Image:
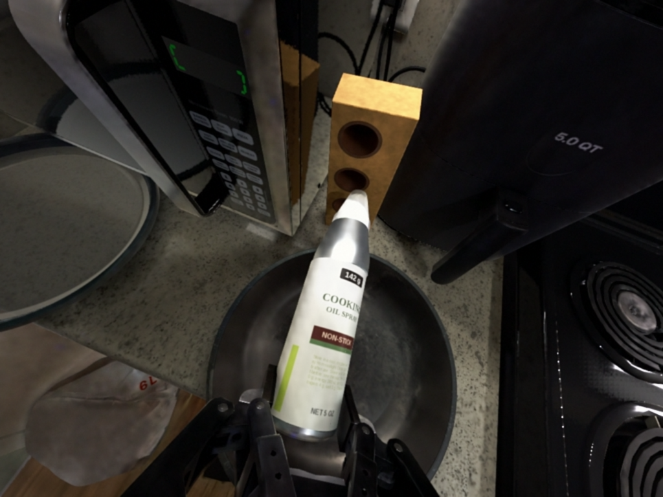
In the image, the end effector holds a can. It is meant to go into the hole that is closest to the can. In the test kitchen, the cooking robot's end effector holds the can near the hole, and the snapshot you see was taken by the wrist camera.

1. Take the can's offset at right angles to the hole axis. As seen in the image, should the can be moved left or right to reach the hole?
Left
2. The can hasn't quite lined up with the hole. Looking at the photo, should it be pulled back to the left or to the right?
It should be pulled back to the left.
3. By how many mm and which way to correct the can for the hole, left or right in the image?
12.5 mm left
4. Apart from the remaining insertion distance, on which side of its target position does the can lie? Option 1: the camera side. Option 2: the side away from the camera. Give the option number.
1
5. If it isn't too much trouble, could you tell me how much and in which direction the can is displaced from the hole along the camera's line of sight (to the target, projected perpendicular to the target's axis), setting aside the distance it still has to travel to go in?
9.0 mm toward the camera
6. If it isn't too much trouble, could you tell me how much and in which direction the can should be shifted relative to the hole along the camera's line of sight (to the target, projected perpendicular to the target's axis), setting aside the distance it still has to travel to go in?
9.0 mm away from the camera
